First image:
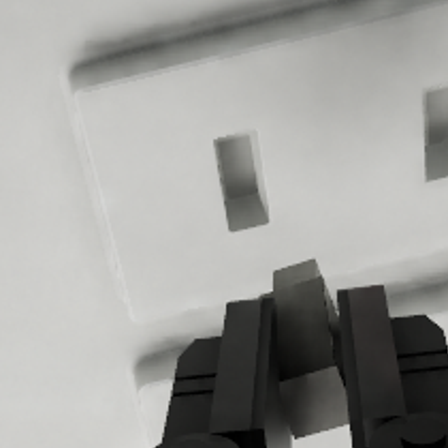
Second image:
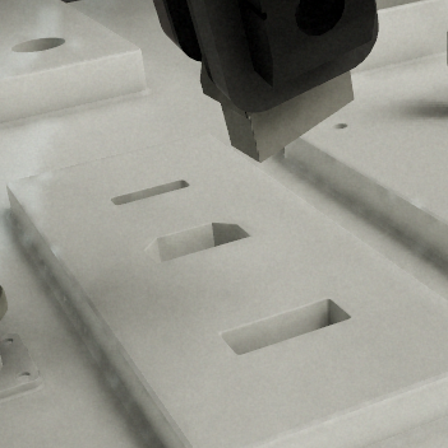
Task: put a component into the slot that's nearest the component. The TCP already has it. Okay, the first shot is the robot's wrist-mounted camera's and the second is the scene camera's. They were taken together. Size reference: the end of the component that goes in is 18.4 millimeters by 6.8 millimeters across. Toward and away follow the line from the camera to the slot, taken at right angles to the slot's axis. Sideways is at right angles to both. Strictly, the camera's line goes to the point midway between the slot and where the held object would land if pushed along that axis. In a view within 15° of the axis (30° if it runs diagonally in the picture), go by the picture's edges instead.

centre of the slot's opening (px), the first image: (243, 182)
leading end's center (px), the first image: (313, 314)
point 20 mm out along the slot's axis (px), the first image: (268, 249)
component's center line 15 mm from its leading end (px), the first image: (314, 363)
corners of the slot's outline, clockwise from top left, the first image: (213, 139), (257, 129), (270, 223), (229, 233)
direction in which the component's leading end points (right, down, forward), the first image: [0.10, -0.52, 0.85]
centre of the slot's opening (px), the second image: (285, 324)
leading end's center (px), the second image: (293, 122)
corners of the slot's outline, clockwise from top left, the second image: (218, 332), (328, 297), (352, 317), (237, 355)
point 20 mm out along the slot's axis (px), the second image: (273, 207)
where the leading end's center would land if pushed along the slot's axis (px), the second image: (308, 302)
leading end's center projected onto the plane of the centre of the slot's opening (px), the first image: (269, 206)
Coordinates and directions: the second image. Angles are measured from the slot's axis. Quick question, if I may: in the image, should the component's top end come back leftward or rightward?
It should come back 6° rightward.
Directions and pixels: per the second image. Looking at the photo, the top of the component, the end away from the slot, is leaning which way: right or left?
left
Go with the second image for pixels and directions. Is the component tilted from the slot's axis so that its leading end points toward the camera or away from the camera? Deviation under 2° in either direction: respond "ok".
away
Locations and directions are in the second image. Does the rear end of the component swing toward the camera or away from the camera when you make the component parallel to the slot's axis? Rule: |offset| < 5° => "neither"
away
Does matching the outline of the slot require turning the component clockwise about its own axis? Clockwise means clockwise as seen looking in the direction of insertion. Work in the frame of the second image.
yes
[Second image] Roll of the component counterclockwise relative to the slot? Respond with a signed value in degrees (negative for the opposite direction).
12
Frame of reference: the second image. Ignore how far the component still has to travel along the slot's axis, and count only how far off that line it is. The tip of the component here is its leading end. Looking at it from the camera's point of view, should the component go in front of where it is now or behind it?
front
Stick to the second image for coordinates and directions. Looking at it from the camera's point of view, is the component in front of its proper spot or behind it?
behind
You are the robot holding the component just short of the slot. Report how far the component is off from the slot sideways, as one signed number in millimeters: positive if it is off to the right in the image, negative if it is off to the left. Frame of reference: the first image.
+2.8 mm
